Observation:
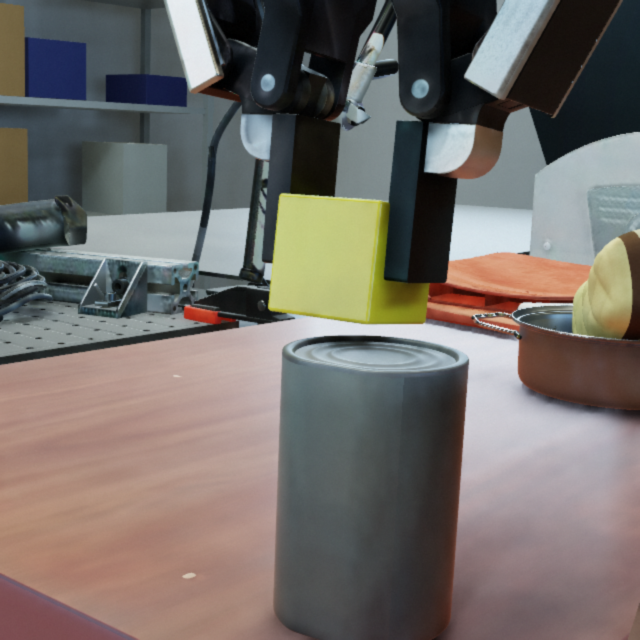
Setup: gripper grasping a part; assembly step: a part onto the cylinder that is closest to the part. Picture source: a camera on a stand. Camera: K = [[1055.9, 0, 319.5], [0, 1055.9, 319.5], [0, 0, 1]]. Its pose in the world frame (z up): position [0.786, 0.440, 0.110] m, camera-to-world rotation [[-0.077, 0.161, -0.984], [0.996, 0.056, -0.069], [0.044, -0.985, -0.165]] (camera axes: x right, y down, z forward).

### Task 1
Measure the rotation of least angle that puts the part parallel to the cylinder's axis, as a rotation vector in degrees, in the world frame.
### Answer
[3, 6, 0]
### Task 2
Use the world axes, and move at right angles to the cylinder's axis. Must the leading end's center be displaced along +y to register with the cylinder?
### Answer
Yes
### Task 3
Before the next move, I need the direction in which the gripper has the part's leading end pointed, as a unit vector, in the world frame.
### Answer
[0.10, -0.05, -0.99]
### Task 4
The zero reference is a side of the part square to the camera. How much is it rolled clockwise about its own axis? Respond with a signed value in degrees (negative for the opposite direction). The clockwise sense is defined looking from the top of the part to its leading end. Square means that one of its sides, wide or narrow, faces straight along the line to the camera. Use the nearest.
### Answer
30
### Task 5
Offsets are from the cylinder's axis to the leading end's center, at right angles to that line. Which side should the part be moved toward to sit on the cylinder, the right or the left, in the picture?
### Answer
right
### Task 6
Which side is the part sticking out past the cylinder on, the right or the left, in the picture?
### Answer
left
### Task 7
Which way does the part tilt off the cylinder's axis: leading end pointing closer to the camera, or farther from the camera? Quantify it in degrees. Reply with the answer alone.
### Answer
Closer, 6°
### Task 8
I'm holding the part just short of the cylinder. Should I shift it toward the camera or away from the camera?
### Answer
I should shift it toward the camera.
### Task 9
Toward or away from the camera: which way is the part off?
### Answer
Away from the camera
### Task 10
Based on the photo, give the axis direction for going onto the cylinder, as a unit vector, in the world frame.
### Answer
[0.00, 0.00, -1.00]
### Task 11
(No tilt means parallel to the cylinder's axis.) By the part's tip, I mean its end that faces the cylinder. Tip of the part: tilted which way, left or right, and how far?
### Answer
3° to the left
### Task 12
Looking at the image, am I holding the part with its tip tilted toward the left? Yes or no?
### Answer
Yes
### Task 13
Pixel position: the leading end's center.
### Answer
(347, 317)
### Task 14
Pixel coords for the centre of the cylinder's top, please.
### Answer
(375, 355)
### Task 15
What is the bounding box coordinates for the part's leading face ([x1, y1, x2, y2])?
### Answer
[266, 310, 426, 325]
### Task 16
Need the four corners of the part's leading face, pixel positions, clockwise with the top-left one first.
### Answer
(266, 310), (330, 311), (426, 324), (367, 325)
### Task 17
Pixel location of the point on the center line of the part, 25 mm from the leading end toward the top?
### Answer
(358, 217)
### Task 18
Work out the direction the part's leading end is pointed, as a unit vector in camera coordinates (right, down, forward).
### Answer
[-0.10, 0.99, 0.07]
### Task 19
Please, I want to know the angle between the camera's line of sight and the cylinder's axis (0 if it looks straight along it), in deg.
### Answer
79°
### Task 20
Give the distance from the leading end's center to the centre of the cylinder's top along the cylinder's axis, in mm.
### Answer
5.2 mm
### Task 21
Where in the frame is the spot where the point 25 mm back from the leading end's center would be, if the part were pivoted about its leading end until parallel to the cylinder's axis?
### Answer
(352, 217)
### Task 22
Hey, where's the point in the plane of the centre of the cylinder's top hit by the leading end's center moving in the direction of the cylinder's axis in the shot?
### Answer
(346, 337)
